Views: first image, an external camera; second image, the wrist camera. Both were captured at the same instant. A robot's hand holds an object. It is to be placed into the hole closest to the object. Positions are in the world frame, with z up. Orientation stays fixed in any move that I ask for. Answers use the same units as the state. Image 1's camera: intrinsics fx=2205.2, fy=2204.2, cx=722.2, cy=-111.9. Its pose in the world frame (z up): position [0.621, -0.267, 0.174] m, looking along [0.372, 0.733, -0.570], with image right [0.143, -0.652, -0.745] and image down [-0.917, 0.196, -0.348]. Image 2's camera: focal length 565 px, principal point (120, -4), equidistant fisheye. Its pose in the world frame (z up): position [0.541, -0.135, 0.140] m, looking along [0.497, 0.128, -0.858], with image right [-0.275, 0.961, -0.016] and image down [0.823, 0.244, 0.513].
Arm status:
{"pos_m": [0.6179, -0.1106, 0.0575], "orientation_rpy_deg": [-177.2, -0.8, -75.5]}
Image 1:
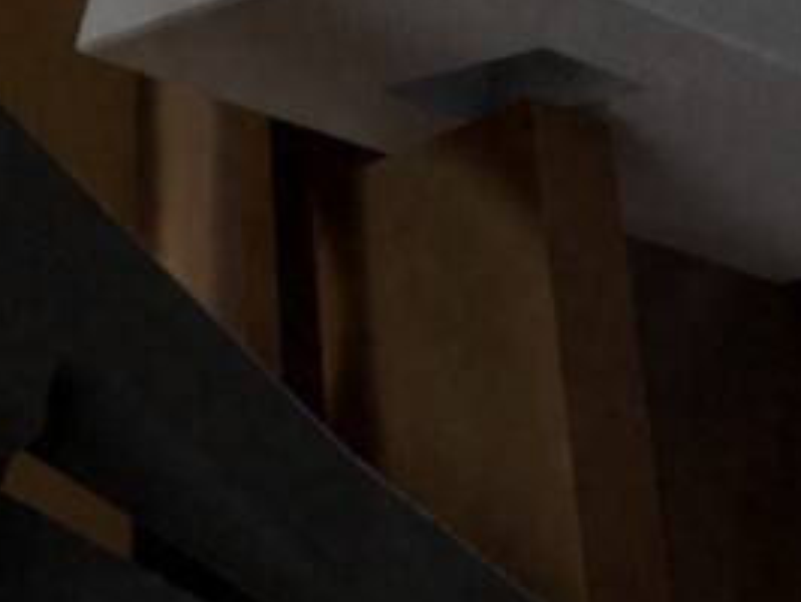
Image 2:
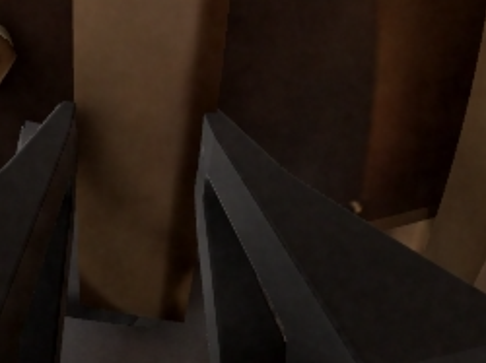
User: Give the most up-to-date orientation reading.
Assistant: [-177.2, -0.8, -75.5]
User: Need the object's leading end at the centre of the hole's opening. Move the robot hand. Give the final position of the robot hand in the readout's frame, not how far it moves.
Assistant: [0.6240, -0.1161, 0.0568]
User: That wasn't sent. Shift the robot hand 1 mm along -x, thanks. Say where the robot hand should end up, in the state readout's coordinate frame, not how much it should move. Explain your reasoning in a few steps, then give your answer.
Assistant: Now at [0.6179, -0.1106, 0.0575]
Move by [-0.0010, 0.0000, 0.0000]
x: 0.6179 - 0.0010 = 0.6169
y: -0.1106 + 0.0000 = -0.1106
z: 0.0575 + 0.0000 = 0.0575
Final answer: [0.6169, -0.1106, 0.0575]
